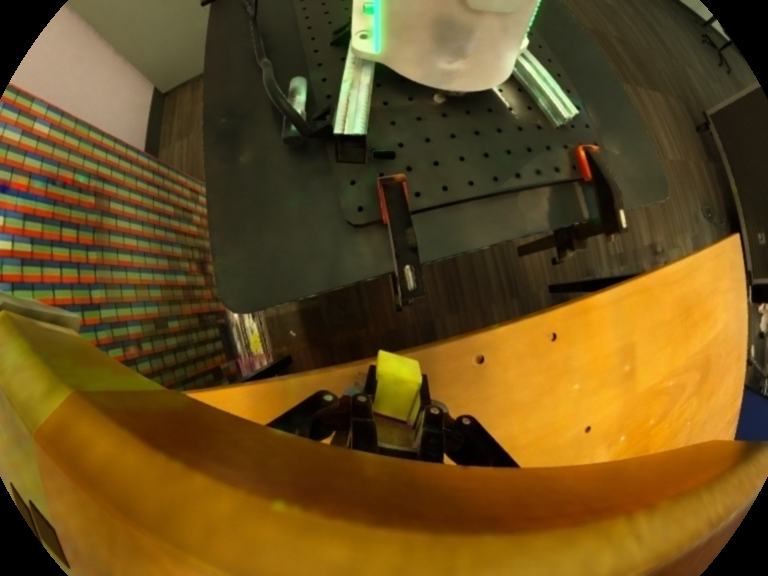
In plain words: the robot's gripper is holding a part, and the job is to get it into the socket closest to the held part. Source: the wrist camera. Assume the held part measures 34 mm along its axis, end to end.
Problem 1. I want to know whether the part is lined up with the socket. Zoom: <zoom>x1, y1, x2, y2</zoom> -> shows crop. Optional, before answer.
<zoom>340, 330, 450, 440</zoom>
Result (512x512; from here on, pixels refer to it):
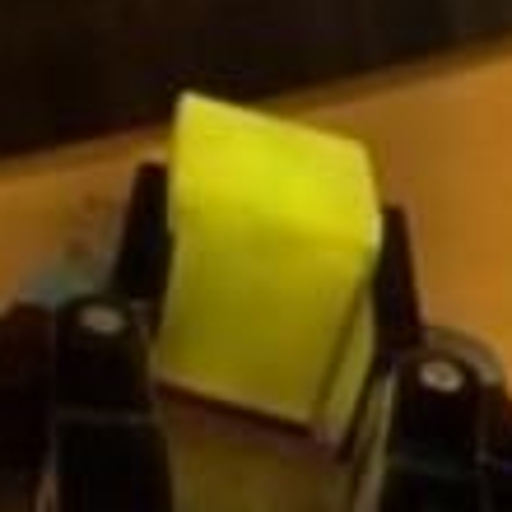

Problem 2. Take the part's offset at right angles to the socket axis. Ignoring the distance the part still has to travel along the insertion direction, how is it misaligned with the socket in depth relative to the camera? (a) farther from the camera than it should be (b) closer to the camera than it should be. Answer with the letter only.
b

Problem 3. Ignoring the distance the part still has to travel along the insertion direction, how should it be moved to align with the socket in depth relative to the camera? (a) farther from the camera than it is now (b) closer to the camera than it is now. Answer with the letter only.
a

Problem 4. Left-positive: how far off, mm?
3.5 mm

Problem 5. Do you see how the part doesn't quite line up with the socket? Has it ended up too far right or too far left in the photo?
It's ended up too far left.

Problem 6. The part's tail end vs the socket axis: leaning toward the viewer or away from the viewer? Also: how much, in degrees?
0 degrees
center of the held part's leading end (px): (225, 342)
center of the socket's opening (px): (244, 358)
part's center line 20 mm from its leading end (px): (253, 245)
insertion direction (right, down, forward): [-0.19, 0.93, 0.32]
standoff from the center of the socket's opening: 5.3 mm
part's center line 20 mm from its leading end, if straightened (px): (253, 244)
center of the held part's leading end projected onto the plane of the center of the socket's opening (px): (219, 366)
